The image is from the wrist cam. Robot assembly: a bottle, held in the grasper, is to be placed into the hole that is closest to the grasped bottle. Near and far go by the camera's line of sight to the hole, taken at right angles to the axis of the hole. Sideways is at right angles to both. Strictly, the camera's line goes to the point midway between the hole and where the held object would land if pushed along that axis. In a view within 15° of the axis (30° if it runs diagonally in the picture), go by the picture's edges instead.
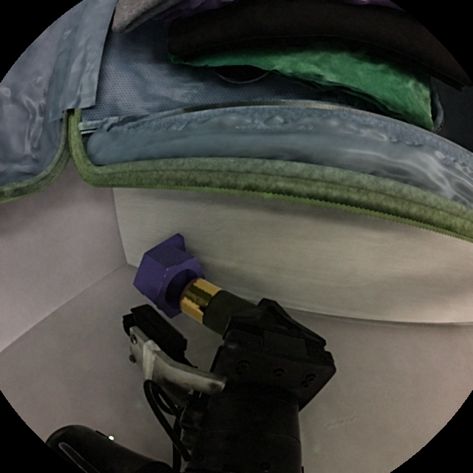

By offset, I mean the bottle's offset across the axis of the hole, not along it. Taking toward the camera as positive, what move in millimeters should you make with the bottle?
14.0 mm

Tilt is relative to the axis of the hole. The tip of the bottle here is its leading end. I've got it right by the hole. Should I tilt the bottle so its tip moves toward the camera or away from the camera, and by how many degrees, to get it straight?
Tip away from the camera, 6°

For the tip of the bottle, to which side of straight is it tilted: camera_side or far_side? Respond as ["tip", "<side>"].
["tip", "camera_side"]
